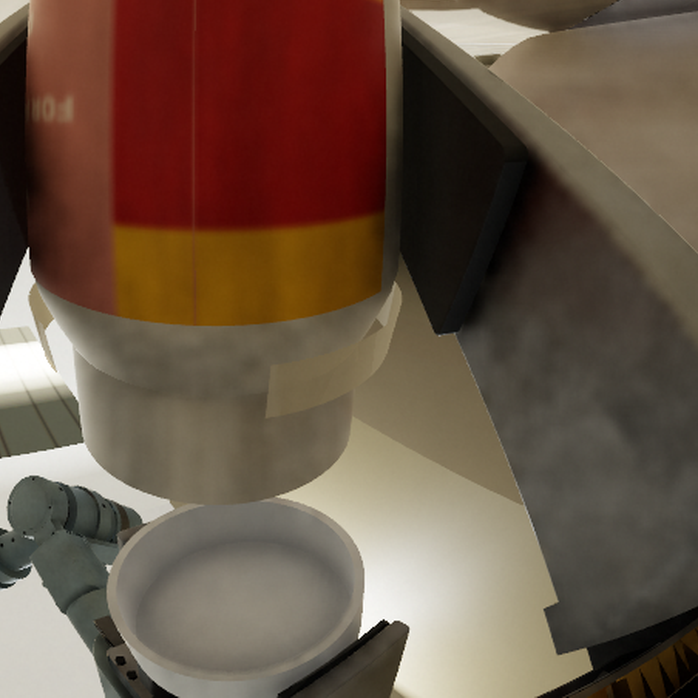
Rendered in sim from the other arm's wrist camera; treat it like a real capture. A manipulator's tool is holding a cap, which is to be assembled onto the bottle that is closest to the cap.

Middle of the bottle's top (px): [216, 419]
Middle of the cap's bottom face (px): [233, 576]
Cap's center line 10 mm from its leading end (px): [239, 599]
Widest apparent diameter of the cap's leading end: 259 px
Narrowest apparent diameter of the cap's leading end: 184 px
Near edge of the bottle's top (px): [214, 506]
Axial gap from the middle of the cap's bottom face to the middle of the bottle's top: 40.4 mm
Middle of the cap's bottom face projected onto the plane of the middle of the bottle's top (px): [234, 432]
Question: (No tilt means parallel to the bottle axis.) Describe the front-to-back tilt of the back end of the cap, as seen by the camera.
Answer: Leaning away from the camera
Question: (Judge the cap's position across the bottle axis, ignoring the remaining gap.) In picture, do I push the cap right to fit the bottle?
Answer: No
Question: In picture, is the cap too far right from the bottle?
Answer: Yes
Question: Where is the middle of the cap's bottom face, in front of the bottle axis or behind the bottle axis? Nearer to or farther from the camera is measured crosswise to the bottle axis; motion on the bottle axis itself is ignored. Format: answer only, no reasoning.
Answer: In front
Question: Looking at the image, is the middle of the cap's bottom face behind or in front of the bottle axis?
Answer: In front
